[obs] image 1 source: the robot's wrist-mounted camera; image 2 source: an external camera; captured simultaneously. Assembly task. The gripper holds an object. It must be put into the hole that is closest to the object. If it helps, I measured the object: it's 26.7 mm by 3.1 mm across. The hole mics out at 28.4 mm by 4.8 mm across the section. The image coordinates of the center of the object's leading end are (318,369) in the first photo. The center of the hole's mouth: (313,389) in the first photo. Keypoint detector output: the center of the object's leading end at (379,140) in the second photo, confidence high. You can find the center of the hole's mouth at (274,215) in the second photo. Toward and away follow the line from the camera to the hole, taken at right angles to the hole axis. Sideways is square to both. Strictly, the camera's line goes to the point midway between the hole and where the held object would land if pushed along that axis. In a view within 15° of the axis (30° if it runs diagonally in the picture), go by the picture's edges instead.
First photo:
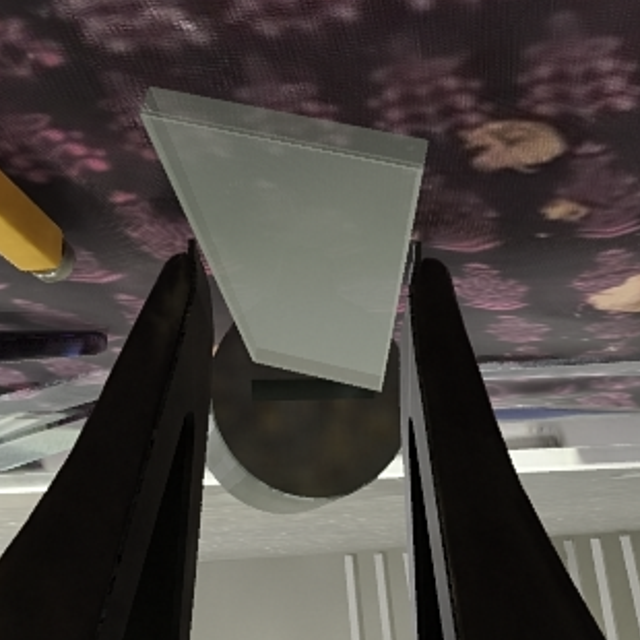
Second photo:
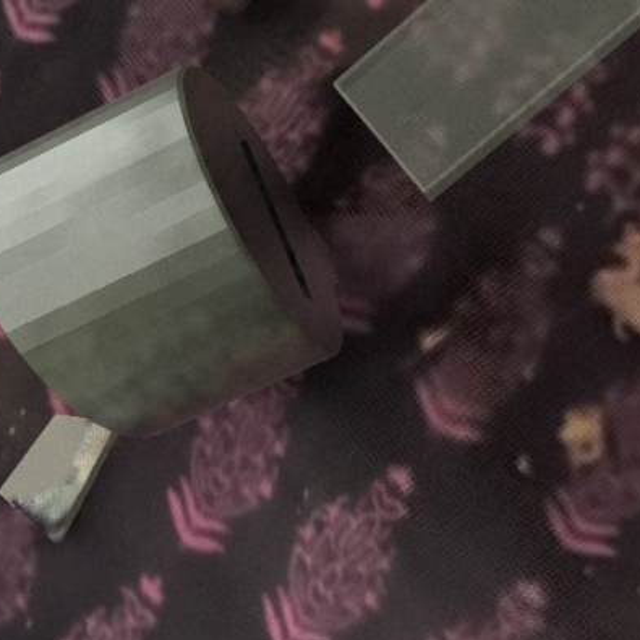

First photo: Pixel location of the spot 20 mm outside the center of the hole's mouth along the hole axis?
(335,367)

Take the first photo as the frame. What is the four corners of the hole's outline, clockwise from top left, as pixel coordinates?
(250,379), (372,377), (374,398), (251,401)

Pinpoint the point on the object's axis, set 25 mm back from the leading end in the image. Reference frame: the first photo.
(313,339)

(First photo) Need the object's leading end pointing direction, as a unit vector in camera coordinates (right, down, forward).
[0.04, 0.42, 0.91]

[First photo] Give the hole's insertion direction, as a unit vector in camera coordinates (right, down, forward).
[-0.22, 0.44, 0.87]

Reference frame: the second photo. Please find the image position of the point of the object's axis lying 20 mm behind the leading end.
(482,53)

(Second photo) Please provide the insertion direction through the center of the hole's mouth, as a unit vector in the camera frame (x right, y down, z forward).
[-0.91, 0.39, 0.10]

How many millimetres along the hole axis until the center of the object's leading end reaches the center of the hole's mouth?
19.6 mm

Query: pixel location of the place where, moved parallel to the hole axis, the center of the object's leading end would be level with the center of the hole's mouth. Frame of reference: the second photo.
(265,195)

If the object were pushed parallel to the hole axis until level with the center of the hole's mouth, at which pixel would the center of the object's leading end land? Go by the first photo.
(298,390)

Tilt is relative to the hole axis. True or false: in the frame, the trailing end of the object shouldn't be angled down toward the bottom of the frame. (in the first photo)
True

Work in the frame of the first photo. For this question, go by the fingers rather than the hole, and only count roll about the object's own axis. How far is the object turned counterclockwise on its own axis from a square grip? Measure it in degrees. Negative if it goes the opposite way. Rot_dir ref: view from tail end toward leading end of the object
-12.8

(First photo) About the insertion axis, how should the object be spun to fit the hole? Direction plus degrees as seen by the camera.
CCW 17.1°

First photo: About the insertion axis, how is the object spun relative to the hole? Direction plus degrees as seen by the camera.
CW 17.1°

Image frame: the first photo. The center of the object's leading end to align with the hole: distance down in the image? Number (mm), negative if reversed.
-0.4

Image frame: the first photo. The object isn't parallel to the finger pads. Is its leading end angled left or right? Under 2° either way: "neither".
neither

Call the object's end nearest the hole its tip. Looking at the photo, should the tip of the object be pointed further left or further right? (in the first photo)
It should be pointed further left.

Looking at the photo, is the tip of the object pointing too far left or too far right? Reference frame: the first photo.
It's pointing too far right.

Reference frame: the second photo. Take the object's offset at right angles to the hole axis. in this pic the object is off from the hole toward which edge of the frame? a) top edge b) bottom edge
a

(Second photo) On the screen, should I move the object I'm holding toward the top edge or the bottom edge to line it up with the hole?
bottom
